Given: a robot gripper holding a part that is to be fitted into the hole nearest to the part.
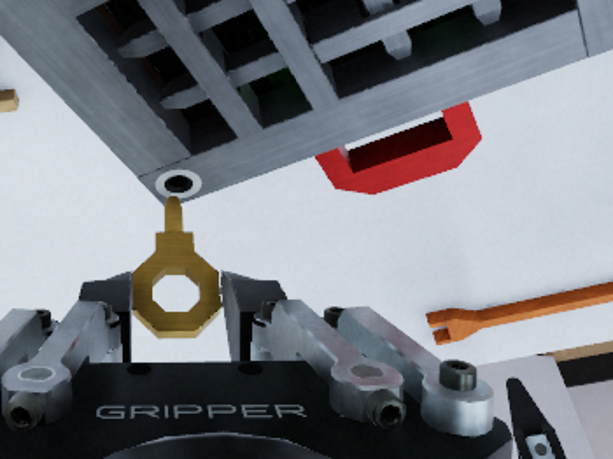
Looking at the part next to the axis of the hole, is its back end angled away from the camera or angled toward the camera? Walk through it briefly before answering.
Leading end at (172, 198)
30 mm back along its center line: (175, 285)
If it were straight, that would be at (177, 278)
The difference has a component of 7.0 px away from the camera
At about 1.76 px/mm, that's 7.0 / 1.76 = 4.0 mm
Its back end leans asin(4.0 / 30) = 8° that way, so its leading end points toward the camera
Answer: away

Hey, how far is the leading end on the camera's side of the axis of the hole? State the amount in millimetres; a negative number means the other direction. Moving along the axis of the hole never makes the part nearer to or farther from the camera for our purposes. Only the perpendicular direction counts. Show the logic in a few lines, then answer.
Leading end at (172, 198), hole at (178, 184)
Gap along the axis ≈ 3.3 mm
Pushed straight in, it lands at (172, 189)
Its miss has a component of 5.3 px away from the camera
Scale that way ≈ 1.9 px/mm
Offset = 5.3 / 1.9 = 2.8 mm
Answer: -2.8

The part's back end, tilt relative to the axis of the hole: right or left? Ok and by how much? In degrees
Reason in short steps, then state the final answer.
Leading end at (172, 198)
30 mm back along its center line: (175, 285)
If it were straight, that would be at (177, 278)
The difference has a component of 2.3 px left
At about 3.35 px/mm, that's 2.3 / 3.35 = 0.7 mm
Its back end leans asin(0.7 / 30) = 1° that way, so its leading end points right
Answer: 1 degree left
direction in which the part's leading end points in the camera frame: [-0.01, -0.82, 0.57]
